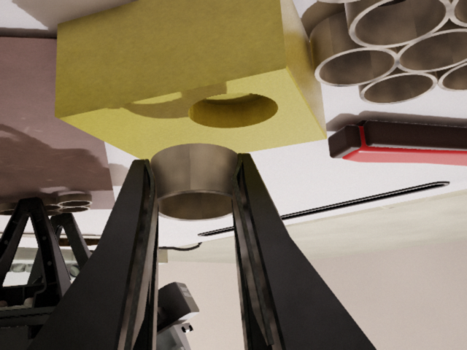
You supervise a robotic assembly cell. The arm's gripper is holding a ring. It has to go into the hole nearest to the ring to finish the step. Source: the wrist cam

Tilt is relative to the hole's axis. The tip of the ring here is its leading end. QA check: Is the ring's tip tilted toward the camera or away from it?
The tip is tilted 8° away from the camera.
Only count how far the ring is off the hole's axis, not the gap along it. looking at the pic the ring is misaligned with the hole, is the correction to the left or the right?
to the right
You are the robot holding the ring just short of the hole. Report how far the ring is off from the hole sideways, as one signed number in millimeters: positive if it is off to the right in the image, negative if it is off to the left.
-11.4 mm
